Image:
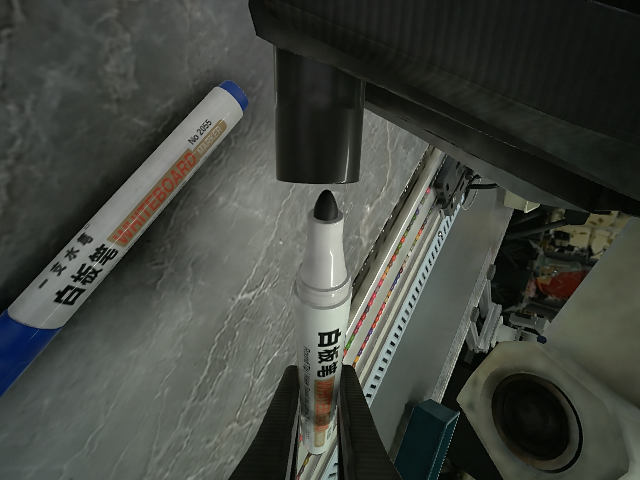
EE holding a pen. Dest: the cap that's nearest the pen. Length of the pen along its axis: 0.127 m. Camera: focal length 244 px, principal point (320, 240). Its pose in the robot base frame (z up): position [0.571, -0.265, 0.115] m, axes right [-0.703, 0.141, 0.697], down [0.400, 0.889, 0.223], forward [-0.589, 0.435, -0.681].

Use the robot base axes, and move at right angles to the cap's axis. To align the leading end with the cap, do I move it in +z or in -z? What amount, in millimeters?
-z, 1 mm
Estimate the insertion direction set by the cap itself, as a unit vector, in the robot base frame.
[-0.20, -0.98, 0.02]
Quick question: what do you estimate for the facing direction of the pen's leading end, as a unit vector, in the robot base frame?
[0.00, -0.97, 0.23]
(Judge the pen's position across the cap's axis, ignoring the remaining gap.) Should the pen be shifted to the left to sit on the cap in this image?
Yes
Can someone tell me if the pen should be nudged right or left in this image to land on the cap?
It should be nudged left.
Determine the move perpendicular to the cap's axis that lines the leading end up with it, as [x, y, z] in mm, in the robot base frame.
[1.2, -0.3, -1.0]
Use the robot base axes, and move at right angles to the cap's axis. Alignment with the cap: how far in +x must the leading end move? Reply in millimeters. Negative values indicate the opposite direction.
1
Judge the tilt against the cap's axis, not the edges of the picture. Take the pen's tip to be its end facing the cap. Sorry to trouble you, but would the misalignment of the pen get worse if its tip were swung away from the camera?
No
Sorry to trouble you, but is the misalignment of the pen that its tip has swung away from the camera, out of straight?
No
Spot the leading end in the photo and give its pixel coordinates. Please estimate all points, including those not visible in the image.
(326, 189)
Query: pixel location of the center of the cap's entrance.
(317, 180)
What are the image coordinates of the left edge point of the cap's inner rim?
(281, 179)
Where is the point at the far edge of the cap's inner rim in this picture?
(318, 177)
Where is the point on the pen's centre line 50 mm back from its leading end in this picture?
(320, 349)
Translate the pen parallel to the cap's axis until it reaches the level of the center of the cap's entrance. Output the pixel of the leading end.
(327, 180)
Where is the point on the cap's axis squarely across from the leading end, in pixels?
(317, 189)
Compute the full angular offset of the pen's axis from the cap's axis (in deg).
17°
